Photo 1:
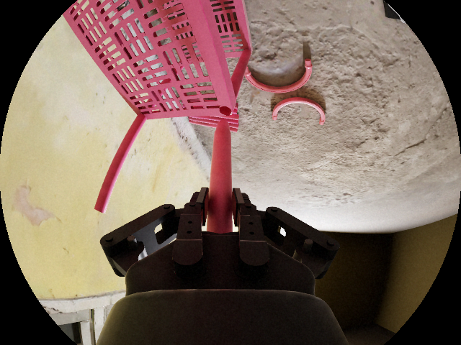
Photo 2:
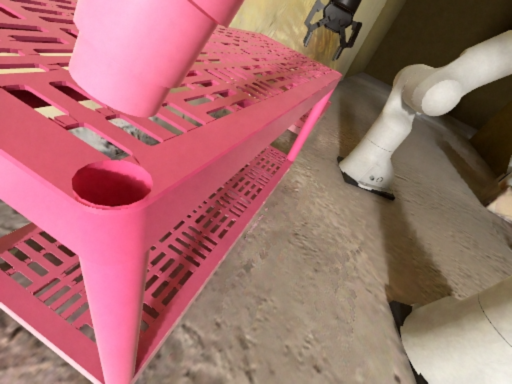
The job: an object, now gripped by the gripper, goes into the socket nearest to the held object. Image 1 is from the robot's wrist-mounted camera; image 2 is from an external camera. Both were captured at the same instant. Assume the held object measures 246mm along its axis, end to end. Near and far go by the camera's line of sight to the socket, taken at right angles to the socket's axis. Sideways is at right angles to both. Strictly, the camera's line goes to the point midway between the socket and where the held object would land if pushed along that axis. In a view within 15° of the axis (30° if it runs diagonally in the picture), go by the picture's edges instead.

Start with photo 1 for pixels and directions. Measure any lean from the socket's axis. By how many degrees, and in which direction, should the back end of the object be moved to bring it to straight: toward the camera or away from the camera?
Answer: 17.7°, away from the camera
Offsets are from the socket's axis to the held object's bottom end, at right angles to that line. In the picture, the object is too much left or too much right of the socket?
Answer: Too much right
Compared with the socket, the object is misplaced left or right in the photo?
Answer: Right
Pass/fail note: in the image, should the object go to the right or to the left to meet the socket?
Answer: To the left
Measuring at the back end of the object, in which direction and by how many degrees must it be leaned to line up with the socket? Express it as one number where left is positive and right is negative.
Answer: +8.5°
